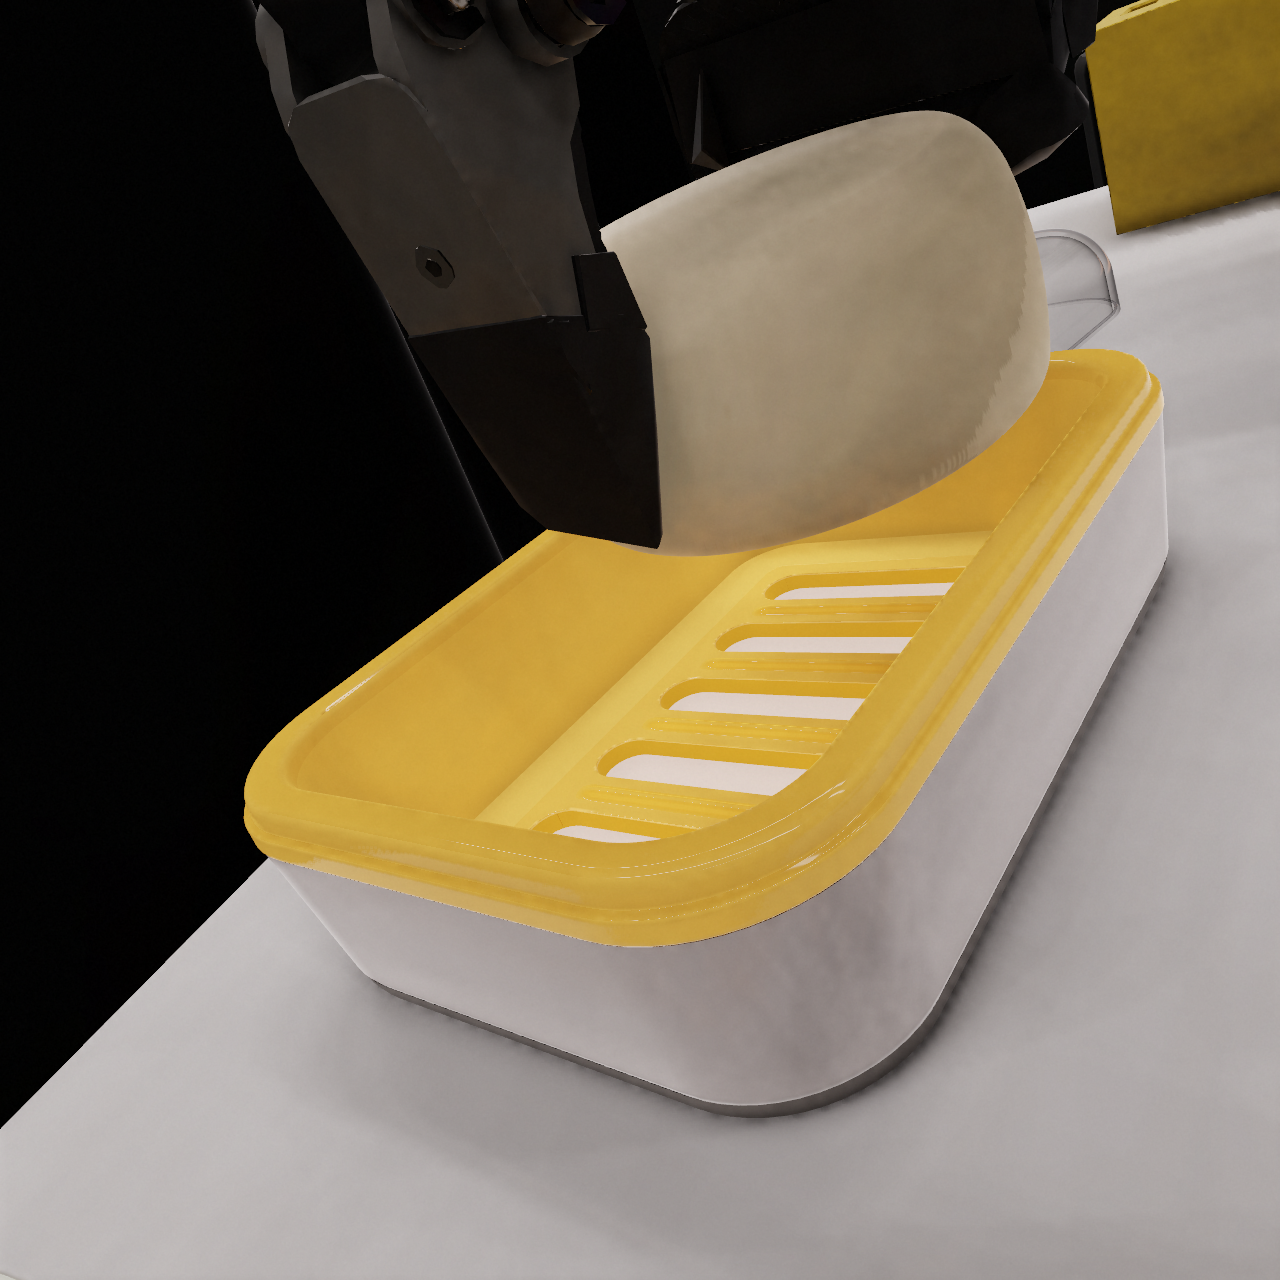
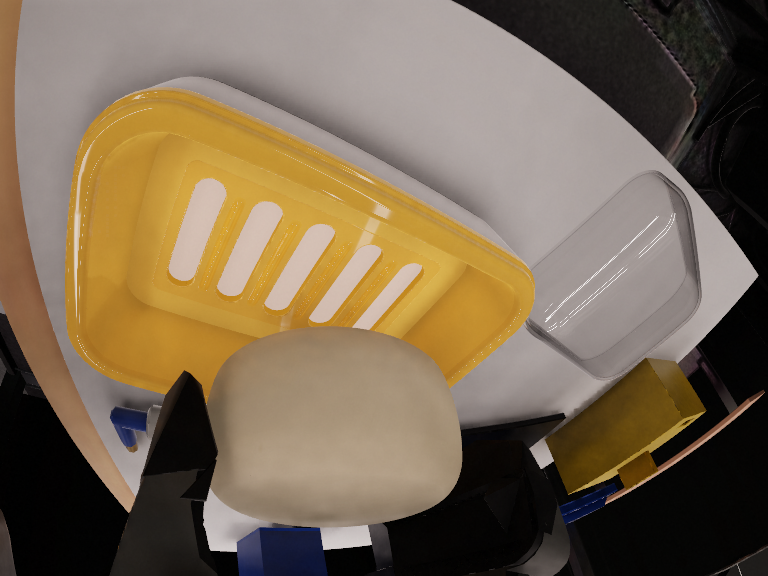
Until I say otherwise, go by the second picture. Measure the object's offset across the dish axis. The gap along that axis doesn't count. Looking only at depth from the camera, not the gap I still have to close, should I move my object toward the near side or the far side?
Toward the near side.
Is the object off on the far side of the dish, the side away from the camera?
Yes
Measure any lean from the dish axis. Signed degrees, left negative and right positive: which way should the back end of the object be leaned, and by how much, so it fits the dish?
+5.7°
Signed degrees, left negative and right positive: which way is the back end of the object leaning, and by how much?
-5.7°
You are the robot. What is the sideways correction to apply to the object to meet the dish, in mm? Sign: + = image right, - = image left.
-6.9 mm
